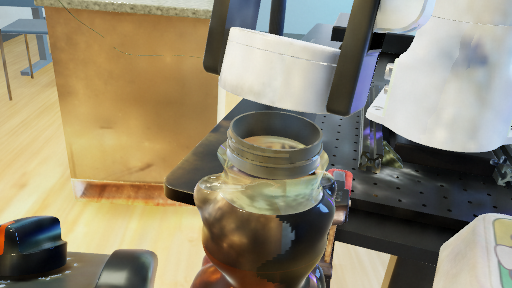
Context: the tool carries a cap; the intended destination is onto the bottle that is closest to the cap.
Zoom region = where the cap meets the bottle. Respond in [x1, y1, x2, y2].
[170, 10, 350, 190]
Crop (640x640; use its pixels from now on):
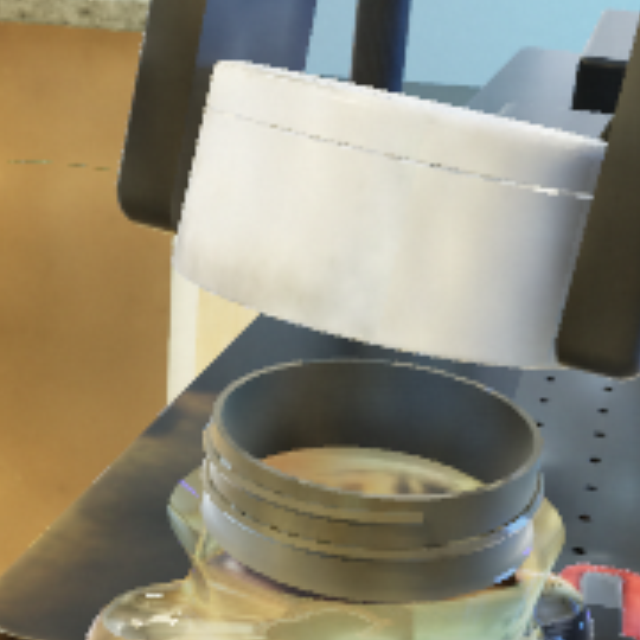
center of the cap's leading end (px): (383, 306)
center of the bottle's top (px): (377, 421)
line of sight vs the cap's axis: 81°
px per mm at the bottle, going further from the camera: 4.1
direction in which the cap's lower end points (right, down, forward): [-0.21, 0.94, 0.28]
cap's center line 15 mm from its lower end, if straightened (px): (400, 149)
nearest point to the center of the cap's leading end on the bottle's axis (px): (390, 302)
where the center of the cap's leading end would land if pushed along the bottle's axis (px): (370, 427)
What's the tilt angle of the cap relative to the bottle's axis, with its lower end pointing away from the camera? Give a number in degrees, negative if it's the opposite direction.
-11
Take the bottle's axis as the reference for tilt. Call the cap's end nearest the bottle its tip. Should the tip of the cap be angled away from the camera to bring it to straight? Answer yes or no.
yes
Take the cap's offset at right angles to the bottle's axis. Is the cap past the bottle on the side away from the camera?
No
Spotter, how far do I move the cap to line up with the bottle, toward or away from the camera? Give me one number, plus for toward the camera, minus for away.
-1.5 mm
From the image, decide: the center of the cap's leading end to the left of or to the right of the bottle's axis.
left
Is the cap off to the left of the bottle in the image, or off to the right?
It's off to the left.
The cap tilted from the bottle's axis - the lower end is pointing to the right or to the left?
left
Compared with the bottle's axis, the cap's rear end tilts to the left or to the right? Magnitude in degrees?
right, 7°
